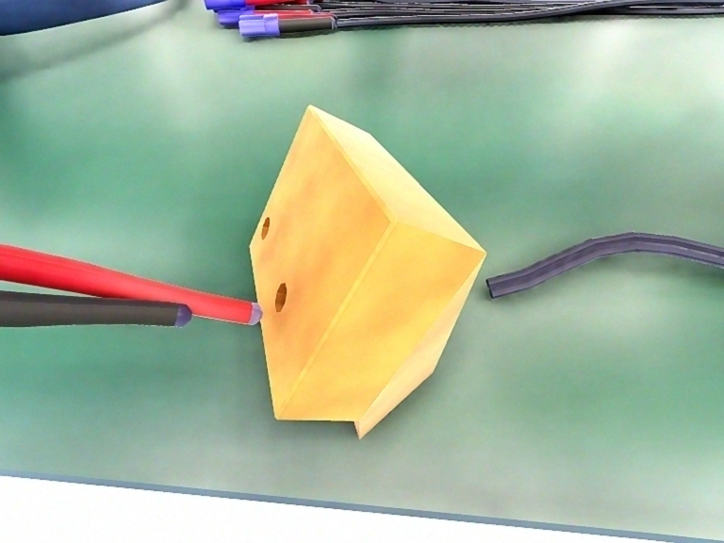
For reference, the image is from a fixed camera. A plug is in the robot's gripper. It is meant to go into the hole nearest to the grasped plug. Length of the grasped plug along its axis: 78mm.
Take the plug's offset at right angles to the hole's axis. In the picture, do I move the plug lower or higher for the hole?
Move it higher in the picture.
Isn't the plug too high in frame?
No
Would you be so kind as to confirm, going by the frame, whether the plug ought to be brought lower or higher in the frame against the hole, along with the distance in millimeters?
Higher, 5 mm
